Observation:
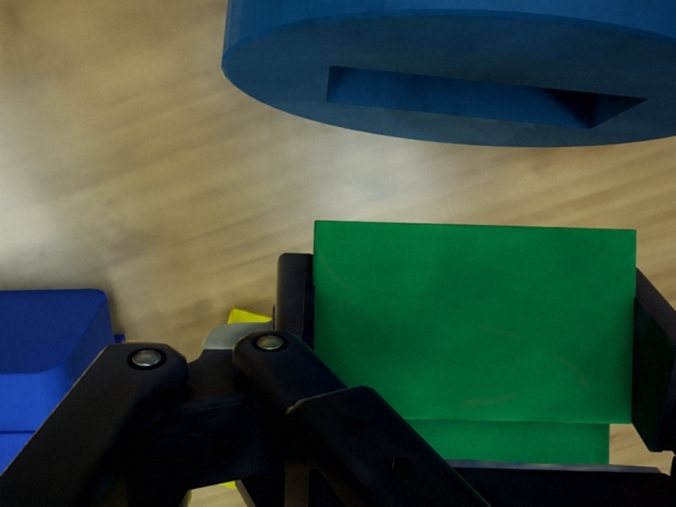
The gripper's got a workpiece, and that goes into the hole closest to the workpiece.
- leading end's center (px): [461, 229]
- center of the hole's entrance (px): [473, 100]
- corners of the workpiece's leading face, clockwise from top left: [314, 219], [638, 229], [582, 237], [313, 229]
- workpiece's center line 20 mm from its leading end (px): [459, 323]
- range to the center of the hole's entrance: 18.1 cm
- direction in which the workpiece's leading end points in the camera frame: [0.03, -1.00, 0.03]
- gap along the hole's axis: 29.9 mm
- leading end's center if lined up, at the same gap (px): [460, 232]
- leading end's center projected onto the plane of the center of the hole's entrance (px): [474, 91]
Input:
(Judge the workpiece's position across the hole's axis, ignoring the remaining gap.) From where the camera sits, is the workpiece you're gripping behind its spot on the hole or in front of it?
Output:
In front
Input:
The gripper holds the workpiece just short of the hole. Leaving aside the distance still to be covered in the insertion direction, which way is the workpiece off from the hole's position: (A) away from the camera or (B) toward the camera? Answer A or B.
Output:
B
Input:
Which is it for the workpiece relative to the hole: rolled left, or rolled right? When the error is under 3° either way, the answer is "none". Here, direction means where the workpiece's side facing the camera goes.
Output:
none
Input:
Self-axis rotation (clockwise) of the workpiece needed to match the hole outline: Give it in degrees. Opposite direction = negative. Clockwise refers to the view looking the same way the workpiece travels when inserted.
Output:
0
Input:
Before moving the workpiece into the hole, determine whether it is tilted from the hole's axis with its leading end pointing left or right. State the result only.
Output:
left
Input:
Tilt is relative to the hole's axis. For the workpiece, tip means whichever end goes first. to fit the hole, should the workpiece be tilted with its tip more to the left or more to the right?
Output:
right
